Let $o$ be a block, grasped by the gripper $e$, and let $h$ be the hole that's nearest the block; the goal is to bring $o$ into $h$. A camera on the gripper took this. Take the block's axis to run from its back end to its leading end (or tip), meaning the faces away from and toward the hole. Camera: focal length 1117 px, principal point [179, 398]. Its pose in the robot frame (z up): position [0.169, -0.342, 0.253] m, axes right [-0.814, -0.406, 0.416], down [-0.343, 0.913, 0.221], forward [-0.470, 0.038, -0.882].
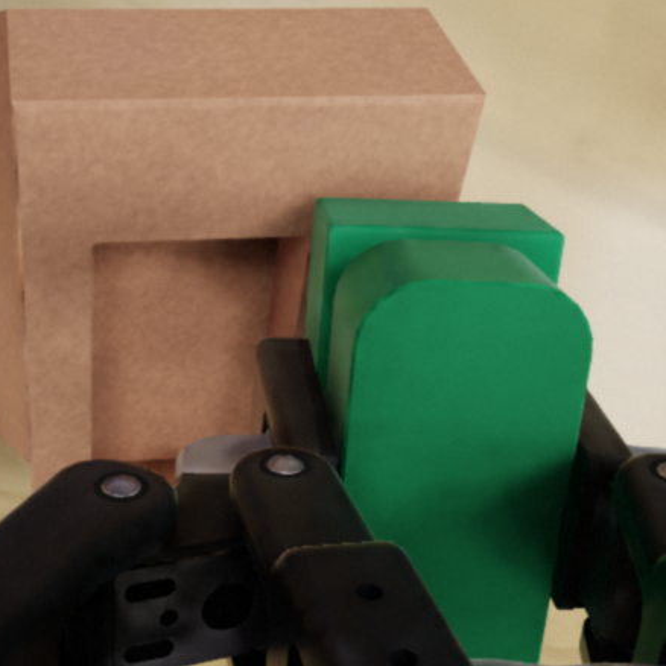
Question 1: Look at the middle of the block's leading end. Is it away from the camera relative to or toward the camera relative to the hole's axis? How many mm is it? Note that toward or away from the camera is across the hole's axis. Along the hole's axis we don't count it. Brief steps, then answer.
Leading end at [399, 400], hole at [189, 398]
Gap along the axis ≈ 15.5 mm
Pushed straight in, it lands at [374, 337]
Its miss has a component of 5.8 px toward the camera
Scale that way ≈ 4.33 px/mm
Offset = 5.8 / 4.33 = 1.3 mm
=> 1.3 mm toward
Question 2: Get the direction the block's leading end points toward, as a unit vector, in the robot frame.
[-0.33, -0.31, -0.89]
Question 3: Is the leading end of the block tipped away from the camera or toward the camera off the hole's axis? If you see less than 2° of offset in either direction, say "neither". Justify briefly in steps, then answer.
If it were straight, the block would be seen about 47° from end-on
It's seen about 24° from end-on
Its back end leans 47 - 24 = 23° toward the camera, so its leading end points away from the camera
=> Away
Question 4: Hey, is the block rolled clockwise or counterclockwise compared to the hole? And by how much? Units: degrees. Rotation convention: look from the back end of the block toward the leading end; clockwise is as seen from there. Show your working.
Across its leading end, its midline runs from [300, 397] to [499, 403]
Matched to the hole, that would run from [300, 396] to [499, 404]
So it's rolled about 0°
=> 0°
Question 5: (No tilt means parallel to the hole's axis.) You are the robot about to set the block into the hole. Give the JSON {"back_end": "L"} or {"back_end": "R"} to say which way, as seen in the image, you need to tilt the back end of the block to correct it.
{"back_end": "R"}
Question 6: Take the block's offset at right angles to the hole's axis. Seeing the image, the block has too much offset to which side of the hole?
The right
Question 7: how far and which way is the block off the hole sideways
32.5 mm right
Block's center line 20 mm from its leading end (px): [423, 452]
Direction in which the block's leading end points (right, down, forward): [0.02, -0.36, 0.93]
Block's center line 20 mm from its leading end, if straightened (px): [437, 495]
